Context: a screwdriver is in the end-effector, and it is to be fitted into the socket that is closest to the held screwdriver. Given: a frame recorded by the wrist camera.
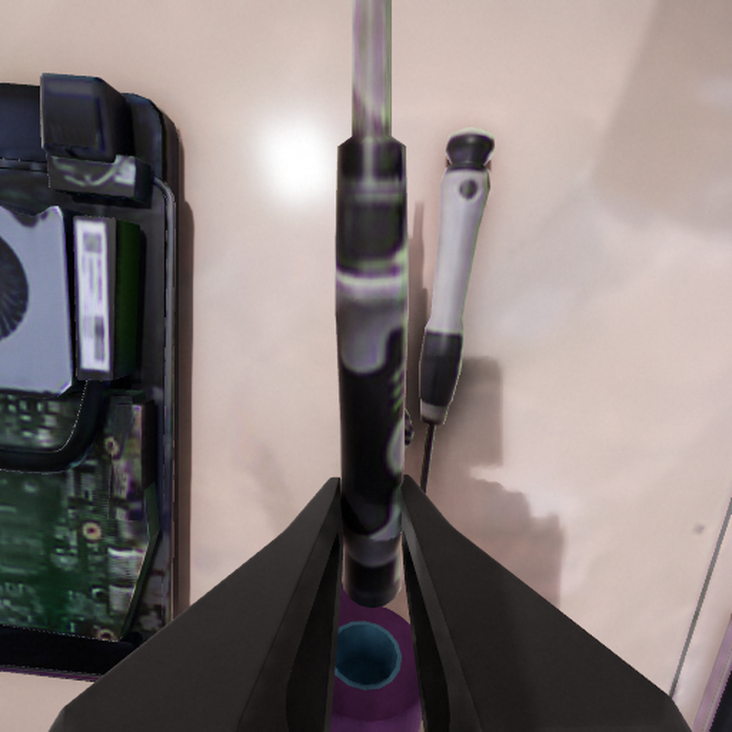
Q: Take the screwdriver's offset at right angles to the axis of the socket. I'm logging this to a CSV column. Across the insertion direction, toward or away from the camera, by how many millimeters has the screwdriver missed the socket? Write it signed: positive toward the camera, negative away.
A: -9
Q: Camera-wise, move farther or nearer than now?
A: Nearer
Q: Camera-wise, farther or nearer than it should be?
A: Farther
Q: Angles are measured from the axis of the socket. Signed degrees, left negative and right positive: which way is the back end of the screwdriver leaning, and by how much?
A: -5°
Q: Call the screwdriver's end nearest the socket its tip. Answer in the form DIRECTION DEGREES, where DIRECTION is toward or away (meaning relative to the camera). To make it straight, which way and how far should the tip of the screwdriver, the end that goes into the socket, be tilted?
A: toward 17
